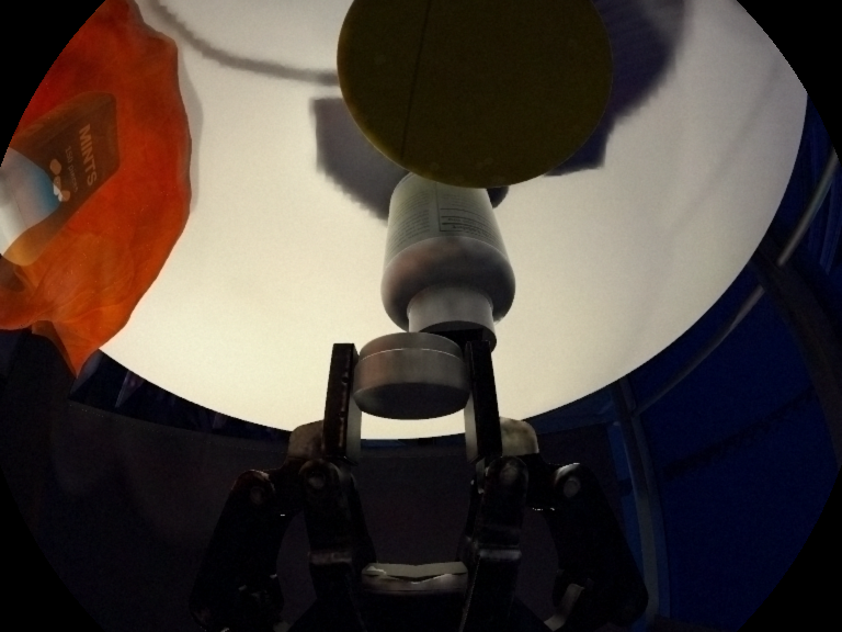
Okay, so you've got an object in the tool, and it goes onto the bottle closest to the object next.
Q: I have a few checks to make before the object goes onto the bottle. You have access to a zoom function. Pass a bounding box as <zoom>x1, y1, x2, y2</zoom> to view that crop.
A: <zoom>260, 230, 520, 490</zoom>
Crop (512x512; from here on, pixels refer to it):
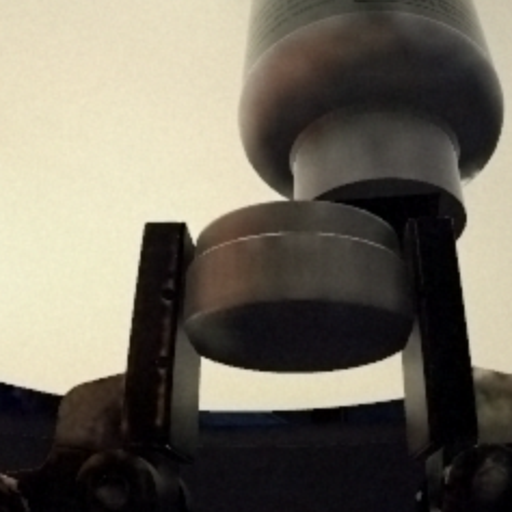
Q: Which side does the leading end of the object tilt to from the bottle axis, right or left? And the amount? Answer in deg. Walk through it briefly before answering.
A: Leading end at [297, 253]
10 mm back along its center line: [298, 305]
If it were straight, that would be at [297, 304]
The difference has a component of 0.8 px right
At about 5.86 px/mm, that's 0.8 / 5.86 = 0.1 mm
Its rear end leans asin(0.1 / 10) = 1° that way, so its leading end points left
Answer: Left, 1 deg
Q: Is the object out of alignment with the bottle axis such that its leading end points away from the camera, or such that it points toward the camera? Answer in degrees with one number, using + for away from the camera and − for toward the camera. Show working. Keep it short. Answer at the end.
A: Leading end at [297, 253]
10 mm back along its center line: [298, 305]
If it were straight, that would be at [297, 304]
The difference has a component of 1.2 px away from the camera
At about 2.46 px/mm, that's 1.2 / 2.46 = 0.5 mm
Its rear end leans asin(0.5 / 10) = 3° that way, so its leading end points toward the camera
Answer: -3
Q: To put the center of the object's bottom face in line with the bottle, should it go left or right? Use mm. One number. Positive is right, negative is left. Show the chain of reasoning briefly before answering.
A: Leading end at [297, 253], bottle at [380, 229]
Gap along the axis ≈ 4.8 mm
Pushed straight on, it lands at [297, 230]
Its miss has a component of 83.4 px left
Scale that way ≈ 5.48 px/mm
Offset = 83.4 / 5.48 = 15.2 mm
Answer: 15.2
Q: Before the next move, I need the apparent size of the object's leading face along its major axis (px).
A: 204 px
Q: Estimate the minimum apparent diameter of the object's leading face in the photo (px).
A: 92 px
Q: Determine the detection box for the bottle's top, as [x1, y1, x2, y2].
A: [293, 178, 467, 270]
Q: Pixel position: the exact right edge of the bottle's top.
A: [466, 225]
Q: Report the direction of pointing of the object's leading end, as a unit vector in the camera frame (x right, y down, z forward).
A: [-0.03, -0.82, 0.57]
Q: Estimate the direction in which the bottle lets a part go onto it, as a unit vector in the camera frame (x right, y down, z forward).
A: [-0.01, -0.79, 0.61]
